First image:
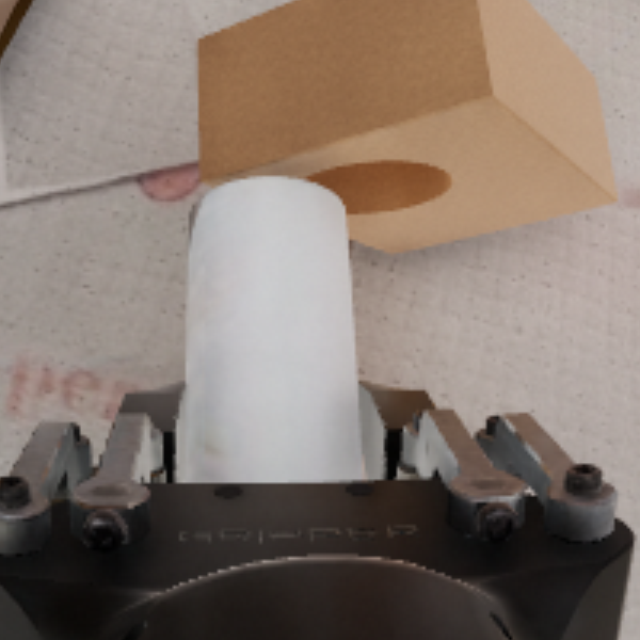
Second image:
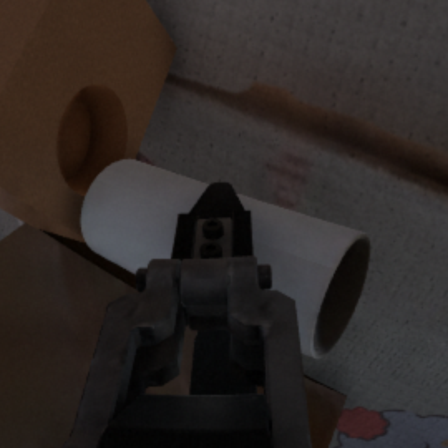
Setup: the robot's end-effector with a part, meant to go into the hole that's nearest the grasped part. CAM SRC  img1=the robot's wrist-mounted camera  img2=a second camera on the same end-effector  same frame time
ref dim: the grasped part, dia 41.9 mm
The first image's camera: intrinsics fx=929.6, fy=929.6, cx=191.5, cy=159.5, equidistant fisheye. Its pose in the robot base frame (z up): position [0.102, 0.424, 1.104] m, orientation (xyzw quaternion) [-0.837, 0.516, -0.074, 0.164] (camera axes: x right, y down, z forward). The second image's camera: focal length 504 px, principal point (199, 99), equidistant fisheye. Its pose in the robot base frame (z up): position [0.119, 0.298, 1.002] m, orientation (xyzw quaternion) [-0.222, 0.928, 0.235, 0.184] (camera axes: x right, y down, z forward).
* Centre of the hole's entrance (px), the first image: (371, 189)
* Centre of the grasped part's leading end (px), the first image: (267, 217)
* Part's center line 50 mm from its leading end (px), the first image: (271, 396)
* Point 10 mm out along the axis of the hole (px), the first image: (374, 224)
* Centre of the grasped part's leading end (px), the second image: (120, 208)
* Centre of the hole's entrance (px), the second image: (95, 140)
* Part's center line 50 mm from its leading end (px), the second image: (218, 249)
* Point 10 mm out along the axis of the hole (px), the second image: (115, 143)
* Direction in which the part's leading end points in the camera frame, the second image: [-0.78, -0.16, 0.61]
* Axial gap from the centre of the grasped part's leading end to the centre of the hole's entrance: 7.6 mm
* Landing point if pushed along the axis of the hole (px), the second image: (105, 204)
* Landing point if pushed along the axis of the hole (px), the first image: (266, 190)

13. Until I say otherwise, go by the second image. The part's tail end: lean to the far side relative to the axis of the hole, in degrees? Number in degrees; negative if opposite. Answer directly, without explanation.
-9.4

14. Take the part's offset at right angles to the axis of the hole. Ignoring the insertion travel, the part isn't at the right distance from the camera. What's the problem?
It's too far from the camera.

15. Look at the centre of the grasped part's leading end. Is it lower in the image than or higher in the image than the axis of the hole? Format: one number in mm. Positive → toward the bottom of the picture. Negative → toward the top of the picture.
+25.2

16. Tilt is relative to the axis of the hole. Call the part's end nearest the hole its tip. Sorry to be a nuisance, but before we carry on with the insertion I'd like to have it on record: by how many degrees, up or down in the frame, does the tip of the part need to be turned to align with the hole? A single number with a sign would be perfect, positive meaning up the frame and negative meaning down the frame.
-7.8°

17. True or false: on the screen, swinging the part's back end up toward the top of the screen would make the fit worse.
False

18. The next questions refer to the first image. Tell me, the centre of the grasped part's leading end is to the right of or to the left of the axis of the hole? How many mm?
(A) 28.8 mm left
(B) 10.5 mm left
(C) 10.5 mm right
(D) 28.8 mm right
A

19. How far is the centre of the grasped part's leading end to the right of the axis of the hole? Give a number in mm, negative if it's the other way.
-28.8
